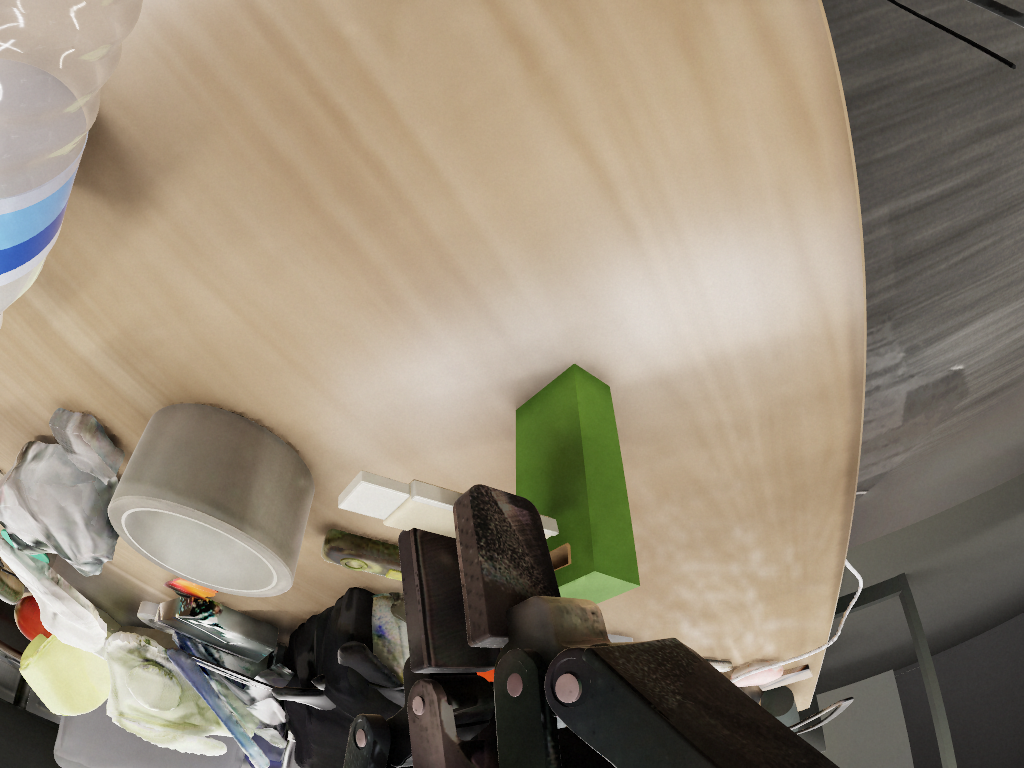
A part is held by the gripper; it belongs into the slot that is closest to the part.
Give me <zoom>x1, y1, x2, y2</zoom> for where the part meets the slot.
<zoom>350, 370, 640, 660</zoom>
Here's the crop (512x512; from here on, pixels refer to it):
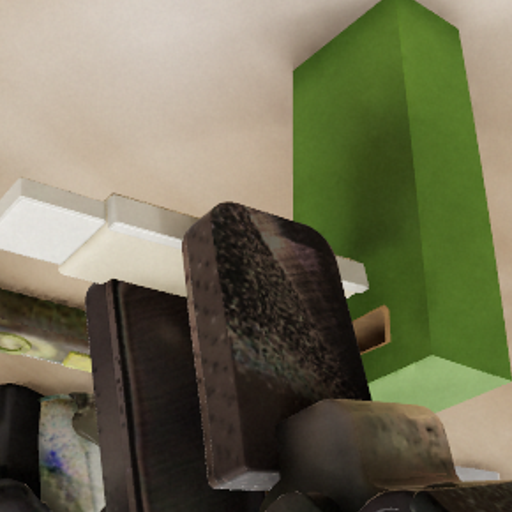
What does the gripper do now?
Tilt the part's tail end 7 degrees up in the image and 5 degrees away from the camera, pivoting on its leading end. Turn it 6 degrees clockwise, as seen from its tail end. Move the part 6 mm down in the image and 1 mm away from the camera. Then push it straight in.
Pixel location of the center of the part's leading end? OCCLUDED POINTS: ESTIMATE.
(332, 296)
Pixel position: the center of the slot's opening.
(348, 342)
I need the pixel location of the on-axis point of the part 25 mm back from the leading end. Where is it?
(200, 265)
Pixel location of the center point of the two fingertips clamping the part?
(203, 256)
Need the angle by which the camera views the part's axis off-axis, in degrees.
48
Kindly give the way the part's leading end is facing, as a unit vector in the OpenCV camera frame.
[0.76, 0.34, 0.56]
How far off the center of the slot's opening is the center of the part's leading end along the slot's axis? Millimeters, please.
7 mm
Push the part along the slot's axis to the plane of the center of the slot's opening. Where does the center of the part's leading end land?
(364, 308)
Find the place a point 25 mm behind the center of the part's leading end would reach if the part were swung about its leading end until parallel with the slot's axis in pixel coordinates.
(199, 243)
